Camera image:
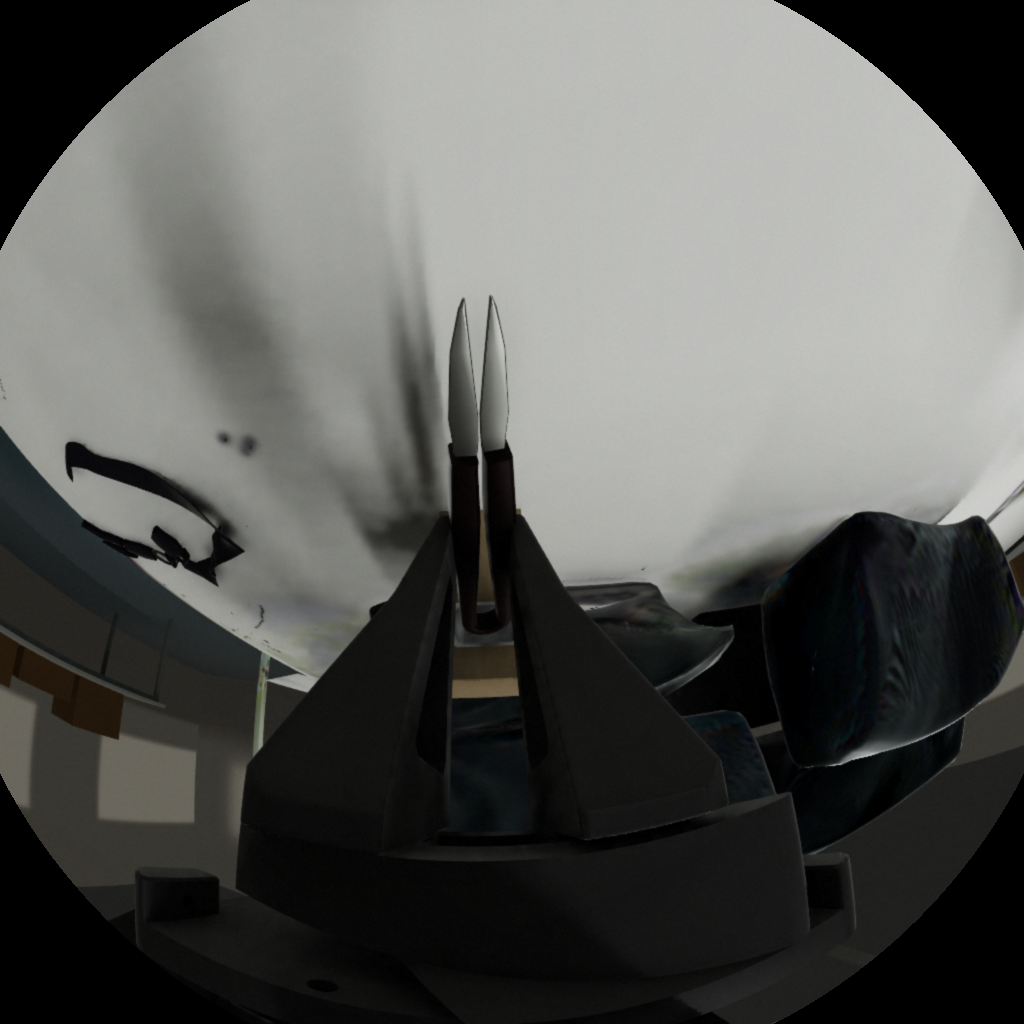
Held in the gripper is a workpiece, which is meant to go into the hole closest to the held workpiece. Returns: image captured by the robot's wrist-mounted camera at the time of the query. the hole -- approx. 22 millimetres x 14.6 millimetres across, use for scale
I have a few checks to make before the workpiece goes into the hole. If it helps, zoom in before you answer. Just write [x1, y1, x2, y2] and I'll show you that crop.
[390, 490, 600, 700]
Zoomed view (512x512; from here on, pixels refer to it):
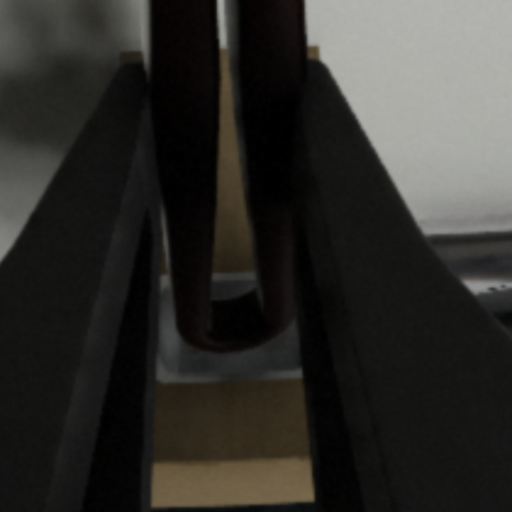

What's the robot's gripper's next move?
Swing the workpiece's tail end 10° towards the camera, pivoting on its leading end. Twist it 9° clockwise, as seen from its tail end. Move the workpiece 2.4 mm away from the camera. Then slide it straight in.

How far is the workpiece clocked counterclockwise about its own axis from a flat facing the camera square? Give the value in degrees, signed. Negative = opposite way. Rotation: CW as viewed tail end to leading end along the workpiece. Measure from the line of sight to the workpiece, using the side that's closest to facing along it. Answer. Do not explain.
8

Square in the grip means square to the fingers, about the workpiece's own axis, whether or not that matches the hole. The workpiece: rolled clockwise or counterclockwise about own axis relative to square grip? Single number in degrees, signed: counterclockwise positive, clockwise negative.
10

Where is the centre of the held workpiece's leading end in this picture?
(234, 332)

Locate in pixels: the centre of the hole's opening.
(233, 325)

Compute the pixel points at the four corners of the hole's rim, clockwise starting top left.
(159, 282), (304, 277), (311, 369), (160, 374)

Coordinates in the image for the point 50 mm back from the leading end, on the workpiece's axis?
(223, 91)

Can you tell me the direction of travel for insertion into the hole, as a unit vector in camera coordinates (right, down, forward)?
[-0.04, 0.58, 0.81]

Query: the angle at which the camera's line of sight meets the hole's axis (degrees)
20°

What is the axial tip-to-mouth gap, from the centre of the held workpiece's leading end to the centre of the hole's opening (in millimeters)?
3.7 mm

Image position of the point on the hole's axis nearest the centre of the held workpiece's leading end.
(233, 317)

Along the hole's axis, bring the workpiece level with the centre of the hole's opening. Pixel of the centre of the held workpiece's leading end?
(235, 340)
